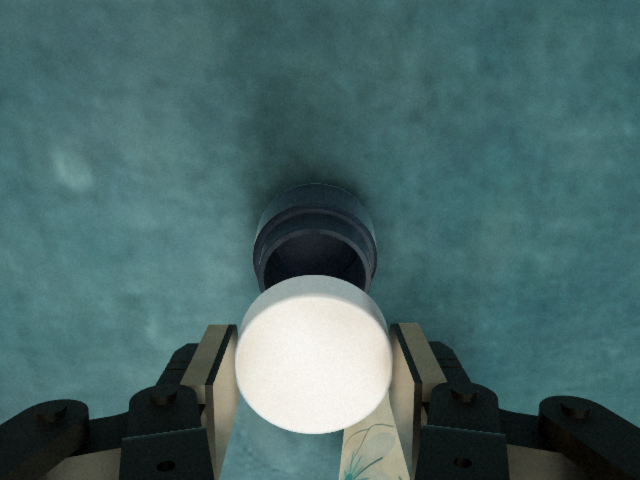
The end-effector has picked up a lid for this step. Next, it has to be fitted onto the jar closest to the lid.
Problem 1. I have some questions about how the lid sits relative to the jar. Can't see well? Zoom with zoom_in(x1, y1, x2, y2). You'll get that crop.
zoom_in(170, 170, 430, 430)
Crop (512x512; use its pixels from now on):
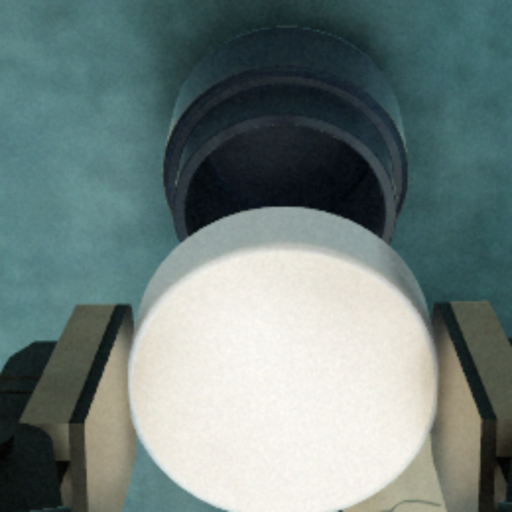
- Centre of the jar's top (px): (284, 214)
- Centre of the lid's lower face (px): (283, 342)
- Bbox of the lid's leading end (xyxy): [135, 205, 431, 467]
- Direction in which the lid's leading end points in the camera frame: [-0.01, -0.33, 0.94]
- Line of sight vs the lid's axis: 29 deg
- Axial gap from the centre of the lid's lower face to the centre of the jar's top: 33.5 mm
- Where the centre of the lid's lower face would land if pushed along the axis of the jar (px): (286, 215)
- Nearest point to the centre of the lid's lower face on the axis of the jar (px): (281, 340)
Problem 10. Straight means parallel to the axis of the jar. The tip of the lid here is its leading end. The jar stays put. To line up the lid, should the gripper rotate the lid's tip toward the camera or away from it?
Rotate the tip 8° toward the camera.
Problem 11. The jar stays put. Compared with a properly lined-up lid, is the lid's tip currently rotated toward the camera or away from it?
The tip is rotated 8° away from the camera.
